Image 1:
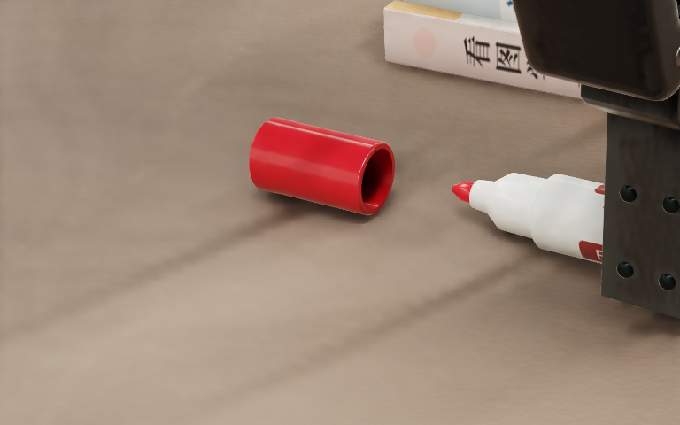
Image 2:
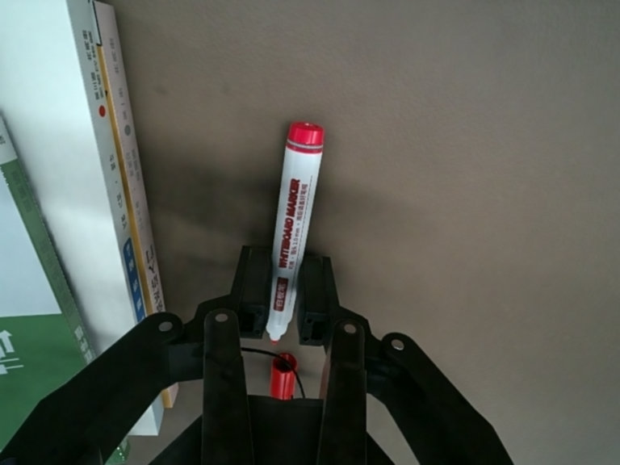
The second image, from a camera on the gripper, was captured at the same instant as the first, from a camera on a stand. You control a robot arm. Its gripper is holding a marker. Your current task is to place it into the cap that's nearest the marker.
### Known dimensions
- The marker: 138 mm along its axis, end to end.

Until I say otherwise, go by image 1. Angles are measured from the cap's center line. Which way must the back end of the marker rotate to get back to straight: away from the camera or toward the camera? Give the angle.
Away from the camera, 4°
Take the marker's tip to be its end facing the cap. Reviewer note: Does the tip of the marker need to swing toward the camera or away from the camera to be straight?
The tip needs to swing 4° toward the camera.
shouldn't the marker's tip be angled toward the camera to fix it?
yes
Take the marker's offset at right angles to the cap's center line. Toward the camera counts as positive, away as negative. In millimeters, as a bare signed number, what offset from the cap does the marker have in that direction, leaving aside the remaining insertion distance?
-8.1
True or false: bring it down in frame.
True
